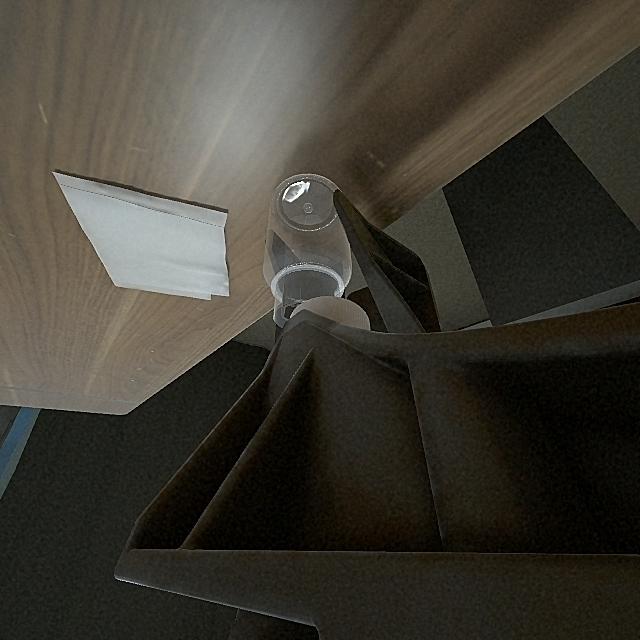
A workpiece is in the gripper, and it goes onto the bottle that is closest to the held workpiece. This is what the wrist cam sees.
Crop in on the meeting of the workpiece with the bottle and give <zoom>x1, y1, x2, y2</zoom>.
<zoom>270, 240, 430, 400</zoom>
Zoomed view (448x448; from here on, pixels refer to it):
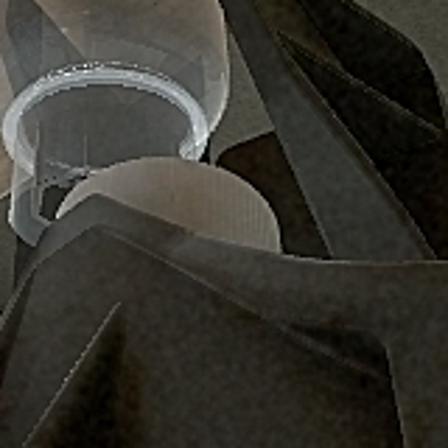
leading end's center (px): [165, 243]
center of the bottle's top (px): [105, 207]
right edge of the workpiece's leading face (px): [278, 247]
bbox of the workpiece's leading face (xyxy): [53, 156, 279, 313]
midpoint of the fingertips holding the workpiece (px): [163, 274]
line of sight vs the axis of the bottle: 60 deg
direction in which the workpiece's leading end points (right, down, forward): [0.06, -0.70, 0.71]
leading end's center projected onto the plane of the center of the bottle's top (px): [164, 205]
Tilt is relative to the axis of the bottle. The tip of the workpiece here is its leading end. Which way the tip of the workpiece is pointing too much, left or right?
It points too much to the right.
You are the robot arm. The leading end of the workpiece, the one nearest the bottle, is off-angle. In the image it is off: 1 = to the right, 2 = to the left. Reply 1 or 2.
1
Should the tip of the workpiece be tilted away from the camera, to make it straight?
No
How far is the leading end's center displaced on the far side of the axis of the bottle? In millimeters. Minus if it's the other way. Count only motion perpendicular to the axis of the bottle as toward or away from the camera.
-0.5
